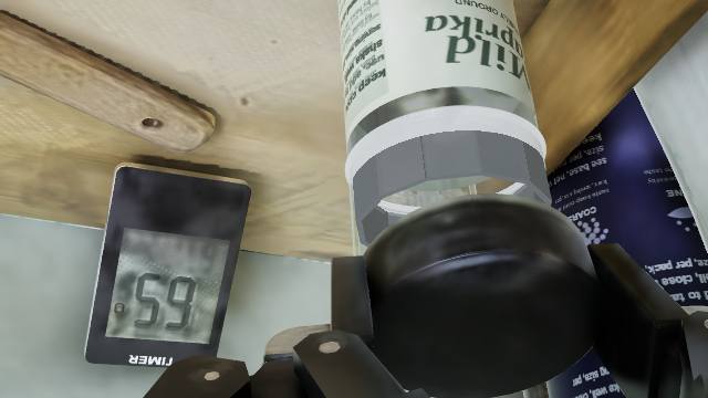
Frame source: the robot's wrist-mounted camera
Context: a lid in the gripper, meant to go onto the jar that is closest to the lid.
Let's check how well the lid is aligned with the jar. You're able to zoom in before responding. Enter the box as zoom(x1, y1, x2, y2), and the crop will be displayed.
zoom(260, 18, 640, 398)
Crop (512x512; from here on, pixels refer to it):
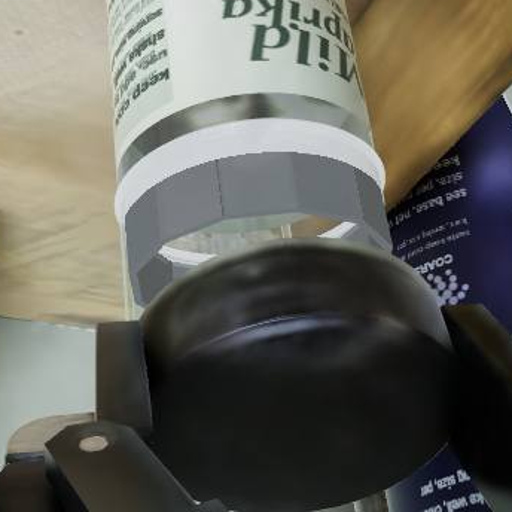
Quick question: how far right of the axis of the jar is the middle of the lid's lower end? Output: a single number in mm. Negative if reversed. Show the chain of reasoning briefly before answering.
Leading end at [284, 349], jar at [259, 276]
Gap along the axis ≈ 13.8 mm
Pushed straight on, it lands at [273, 275]
Its miss has a component of 14.1 px right
Scale that way ≈ 5.86 px/mm
Offset = 14.1 / 5.86 = 2.4 mm
=> 2.4
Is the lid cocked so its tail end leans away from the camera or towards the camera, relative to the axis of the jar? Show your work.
If it were straight, the lid would be seen about 68° from end-on
It's seen about 50° from end-on
Its tail end leans 68 - 50 = 18° towards the camera, so its leading end points away from the camera
=> Towards
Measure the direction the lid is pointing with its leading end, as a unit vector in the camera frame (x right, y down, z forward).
[-0.05, -0.68, 0.73]
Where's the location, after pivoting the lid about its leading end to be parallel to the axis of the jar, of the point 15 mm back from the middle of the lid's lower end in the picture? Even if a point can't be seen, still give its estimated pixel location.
[297, 436]
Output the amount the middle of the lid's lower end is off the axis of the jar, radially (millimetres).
2.4 mm
